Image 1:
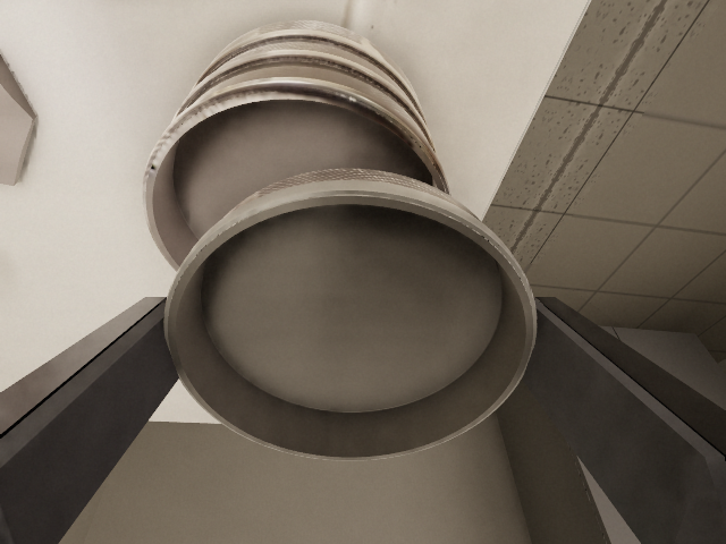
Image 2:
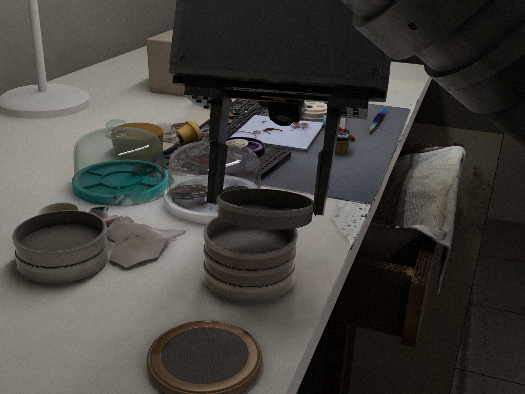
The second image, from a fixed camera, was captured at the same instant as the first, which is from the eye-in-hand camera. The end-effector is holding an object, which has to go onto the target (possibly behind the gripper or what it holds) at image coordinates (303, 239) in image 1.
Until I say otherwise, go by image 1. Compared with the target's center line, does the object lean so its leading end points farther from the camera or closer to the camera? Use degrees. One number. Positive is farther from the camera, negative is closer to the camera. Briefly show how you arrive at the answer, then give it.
If it were straight, the object would be seen about 53° from end-on
It's seen about 40° from end-on
Its back end leans 53 - 40 = 13° closer to the camera, so its leading end points farther from the camera
So: 13
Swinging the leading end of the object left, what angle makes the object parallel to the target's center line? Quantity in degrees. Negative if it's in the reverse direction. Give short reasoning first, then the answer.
Leading end at [353, 316]
10 mm back along its center line: [353, 349]
If it were straight, that would be at [353, 356]
The difference has a component of 1.3 px left
At about 5.07 px/mm, that's 1.3 / 5.07 = 0.3 mm
Its back end leans asin(0.3 / 10) = 2° that way, so its leading end points right
So: 2
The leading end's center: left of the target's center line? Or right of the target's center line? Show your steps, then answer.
Leading end at [353, 316], target at [303, 239]
Gap along the axis ≈ 16.5 mm
Pushed straight on, it lands at [352, 262]
Its miss has a component of 49.8 px right
Scale that way ≈ 4.22 px/mm
Offset = 49.8 / 4.22 = 11.8 mm
So: Right
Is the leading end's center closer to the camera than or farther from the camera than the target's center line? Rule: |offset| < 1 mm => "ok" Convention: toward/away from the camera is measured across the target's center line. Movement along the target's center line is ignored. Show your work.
Image 1: leading end at [353, 316], target at [303, 239]
Image 2: leading end at [264, 216], target at [250, 230]
Let g be the gap along the axis, d the offset away from image 1's camera, and s the offset to the right in image 1
s ≈ 11.8 mm
In image 1 it looks 15.3 mm out along the axis: 0.67 g + 0.74 d - 0.07 s = 15.3
In image 2 it looks 9.9 mm out along the axis: 0.88 g - 0.45 d - 0.13 s = 9.9
Solving: g = 16.5 mm, d = 6.9 mm
So: Farther
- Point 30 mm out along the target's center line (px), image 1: [290, 351]
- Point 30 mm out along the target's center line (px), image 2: [251, 193]
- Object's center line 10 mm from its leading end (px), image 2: [265, 202]
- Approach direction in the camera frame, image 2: [-0.03, 0.91, 0.42]
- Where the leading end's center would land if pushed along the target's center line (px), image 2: [263, 237]
